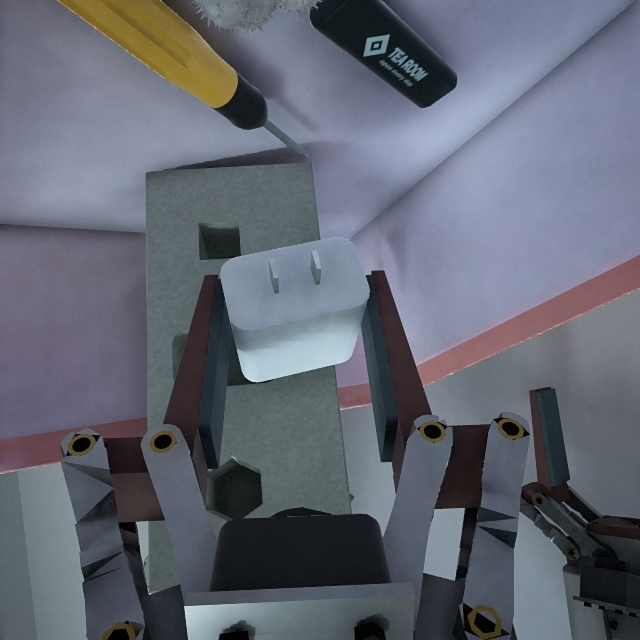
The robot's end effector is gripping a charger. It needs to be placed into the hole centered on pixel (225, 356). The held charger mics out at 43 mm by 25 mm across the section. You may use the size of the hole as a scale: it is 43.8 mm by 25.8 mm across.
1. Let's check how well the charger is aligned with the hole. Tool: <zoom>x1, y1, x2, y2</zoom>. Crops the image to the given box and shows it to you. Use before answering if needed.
<zoom>130, 170, 500, 540</zoom>
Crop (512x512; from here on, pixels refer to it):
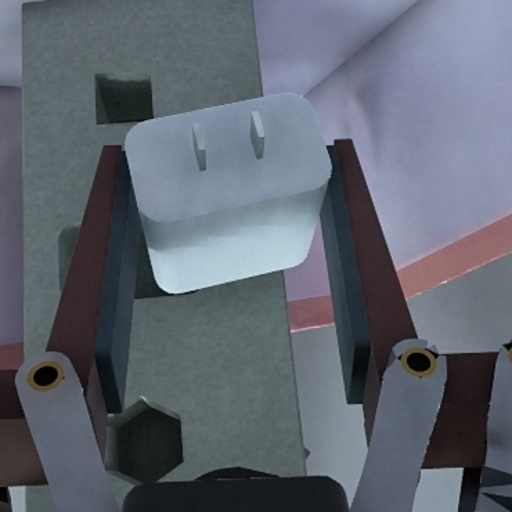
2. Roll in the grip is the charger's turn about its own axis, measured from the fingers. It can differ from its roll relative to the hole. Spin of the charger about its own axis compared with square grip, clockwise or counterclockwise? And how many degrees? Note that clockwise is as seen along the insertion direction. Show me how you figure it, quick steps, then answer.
Across its leading end, its midline runs from (150, 256) to (301, 222)
Square in the fingers, that would run from (148, 240) to (304, 237)
So it's rolled about 12° counterclockwise
So: counterclockwise, 12°
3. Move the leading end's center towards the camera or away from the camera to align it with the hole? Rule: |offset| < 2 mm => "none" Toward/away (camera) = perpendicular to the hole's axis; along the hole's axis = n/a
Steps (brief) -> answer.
Leading end at (226, 239), hole at (132, 257)
Gap along the axis ≈ 22.8 mm
Pushed straight in, it lands at (225, 260)
Its miss has a component of 19.4 px towards the camera
Scale that way ≈ 3.19 px/mm
Offset = 19.4 / 3.19 = 6.1 mm
So: away
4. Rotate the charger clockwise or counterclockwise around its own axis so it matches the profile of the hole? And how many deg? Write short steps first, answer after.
Across its leading end, its midline runs from (150, 256) to (301, 222)
Matched to the hole, that would run from (148, 245) to (303, 232)
So it's rolled about 9° counterclockwise
So: clockwise, 9°
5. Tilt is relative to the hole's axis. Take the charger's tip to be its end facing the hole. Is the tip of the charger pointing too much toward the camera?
Yes
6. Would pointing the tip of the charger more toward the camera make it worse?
Yes
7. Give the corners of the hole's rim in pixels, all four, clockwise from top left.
(57, 222), (201, 211), (208, 292), (59, 305)
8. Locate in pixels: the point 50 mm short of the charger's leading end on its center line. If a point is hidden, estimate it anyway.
(228, 154)
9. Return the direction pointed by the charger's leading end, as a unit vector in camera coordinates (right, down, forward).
[-0.05, 0.41, 0.91]
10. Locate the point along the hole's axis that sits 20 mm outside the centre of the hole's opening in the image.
(125, 238)
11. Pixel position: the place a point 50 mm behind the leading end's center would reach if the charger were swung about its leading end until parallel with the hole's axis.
(229, 173)
